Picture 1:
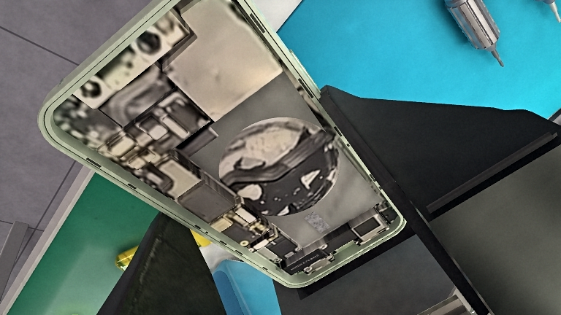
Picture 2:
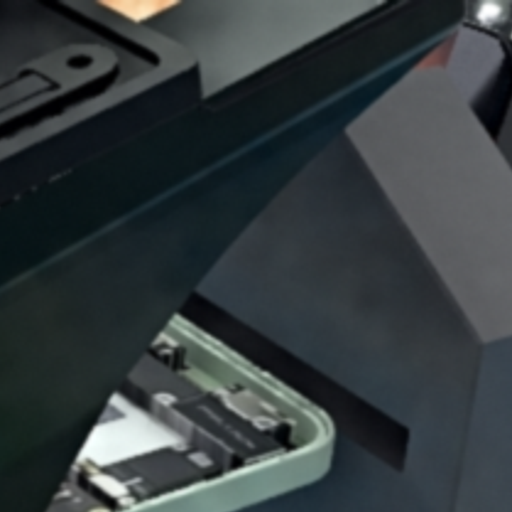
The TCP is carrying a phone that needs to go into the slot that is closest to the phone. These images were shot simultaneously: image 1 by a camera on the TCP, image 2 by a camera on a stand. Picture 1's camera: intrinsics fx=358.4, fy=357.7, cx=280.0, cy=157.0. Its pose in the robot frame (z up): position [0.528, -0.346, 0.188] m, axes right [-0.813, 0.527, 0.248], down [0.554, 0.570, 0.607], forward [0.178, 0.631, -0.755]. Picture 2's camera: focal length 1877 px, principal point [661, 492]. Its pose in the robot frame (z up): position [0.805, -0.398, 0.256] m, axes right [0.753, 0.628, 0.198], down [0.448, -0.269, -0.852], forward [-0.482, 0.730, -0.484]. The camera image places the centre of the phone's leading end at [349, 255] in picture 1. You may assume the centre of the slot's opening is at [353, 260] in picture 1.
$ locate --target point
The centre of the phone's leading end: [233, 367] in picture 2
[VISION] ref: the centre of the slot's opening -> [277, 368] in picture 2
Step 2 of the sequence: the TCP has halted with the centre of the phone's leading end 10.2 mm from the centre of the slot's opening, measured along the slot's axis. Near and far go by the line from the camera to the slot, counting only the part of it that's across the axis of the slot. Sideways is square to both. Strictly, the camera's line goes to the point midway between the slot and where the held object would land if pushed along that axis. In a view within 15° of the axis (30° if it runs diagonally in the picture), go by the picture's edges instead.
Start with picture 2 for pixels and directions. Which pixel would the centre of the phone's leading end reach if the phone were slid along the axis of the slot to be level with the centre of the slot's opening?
[274, 355]
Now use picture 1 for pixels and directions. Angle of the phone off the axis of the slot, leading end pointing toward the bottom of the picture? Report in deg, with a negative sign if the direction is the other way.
-1.2
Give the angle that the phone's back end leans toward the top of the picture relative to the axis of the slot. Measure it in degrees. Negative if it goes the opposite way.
-1.2
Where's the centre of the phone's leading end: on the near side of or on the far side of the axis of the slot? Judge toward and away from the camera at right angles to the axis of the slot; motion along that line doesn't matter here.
near side
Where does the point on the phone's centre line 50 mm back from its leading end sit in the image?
[300, 210]
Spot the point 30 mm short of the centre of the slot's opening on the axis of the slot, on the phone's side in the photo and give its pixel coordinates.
[329, 236]
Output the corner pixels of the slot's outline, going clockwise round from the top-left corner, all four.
[295, 285], [408, 219], [417, 233], [300, 300]
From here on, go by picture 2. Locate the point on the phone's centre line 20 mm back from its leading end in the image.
[147, 391]
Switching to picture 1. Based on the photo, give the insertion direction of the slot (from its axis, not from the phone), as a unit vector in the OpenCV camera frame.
[0.53, 0.57, 0.63]
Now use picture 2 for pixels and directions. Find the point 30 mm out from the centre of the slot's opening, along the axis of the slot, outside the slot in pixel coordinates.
[150, 404]
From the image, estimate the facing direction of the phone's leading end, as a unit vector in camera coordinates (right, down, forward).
[0.61, -0.27, 0.74]
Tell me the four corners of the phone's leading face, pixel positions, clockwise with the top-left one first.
[138, 286], [340, 419], [334, 454], [134, 319]
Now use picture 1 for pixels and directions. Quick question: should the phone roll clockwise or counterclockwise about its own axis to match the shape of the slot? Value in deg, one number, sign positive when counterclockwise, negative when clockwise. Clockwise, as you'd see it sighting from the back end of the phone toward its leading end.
1.0
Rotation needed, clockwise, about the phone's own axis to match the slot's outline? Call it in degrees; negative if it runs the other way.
-1.0
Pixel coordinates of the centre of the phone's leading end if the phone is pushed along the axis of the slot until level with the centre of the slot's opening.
[357, 262]
